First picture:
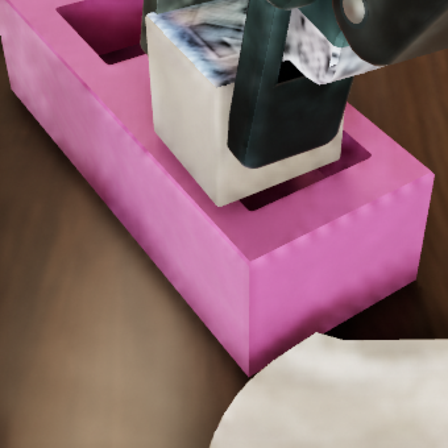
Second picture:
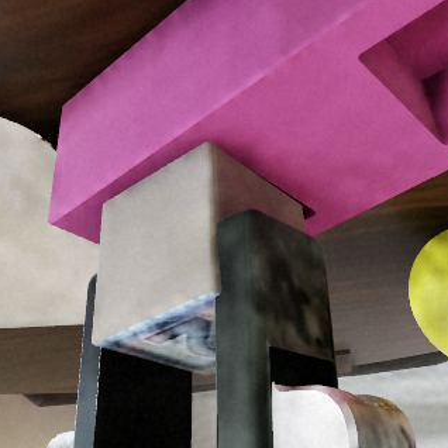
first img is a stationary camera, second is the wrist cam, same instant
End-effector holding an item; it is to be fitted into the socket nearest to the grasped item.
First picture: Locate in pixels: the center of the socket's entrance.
[274, 144]
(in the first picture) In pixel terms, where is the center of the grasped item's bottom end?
[247, 146]
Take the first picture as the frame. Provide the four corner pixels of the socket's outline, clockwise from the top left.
[173, 133], [295, 87], [374, 155], [250, 212]
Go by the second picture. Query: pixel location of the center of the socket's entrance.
[217, 214]
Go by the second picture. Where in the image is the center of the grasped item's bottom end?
[204, 203]
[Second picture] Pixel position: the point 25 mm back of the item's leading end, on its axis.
[211, 323]
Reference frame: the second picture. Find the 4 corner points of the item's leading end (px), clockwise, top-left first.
[101, 202], [206, 136], [303, 203], [203, 253]
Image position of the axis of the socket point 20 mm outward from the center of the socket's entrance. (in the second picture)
[223, 304]
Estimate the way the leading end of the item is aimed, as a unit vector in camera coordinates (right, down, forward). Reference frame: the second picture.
[-0.08, -0.82, 0.56]
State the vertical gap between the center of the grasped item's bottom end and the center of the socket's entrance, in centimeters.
0.08 cm
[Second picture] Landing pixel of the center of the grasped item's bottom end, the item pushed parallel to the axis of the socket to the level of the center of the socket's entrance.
[204, 200]
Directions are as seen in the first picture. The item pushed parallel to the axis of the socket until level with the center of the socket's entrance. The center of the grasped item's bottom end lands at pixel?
[247, 149]
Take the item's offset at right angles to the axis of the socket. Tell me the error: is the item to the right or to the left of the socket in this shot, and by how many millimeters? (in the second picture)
To the left, 2.4 millimeters
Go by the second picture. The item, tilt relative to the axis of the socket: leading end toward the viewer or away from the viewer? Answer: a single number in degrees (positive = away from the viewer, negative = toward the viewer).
-1
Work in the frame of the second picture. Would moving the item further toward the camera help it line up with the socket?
No
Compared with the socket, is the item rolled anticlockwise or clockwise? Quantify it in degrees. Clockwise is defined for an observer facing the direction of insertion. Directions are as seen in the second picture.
Clockwise, 2°
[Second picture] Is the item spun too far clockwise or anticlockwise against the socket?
clockwise
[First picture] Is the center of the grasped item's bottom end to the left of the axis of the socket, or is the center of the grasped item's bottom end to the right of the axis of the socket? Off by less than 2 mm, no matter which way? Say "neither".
Left
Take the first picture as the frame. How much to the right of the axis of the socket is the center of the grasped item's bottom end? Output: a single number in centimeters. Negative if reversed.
-0.55
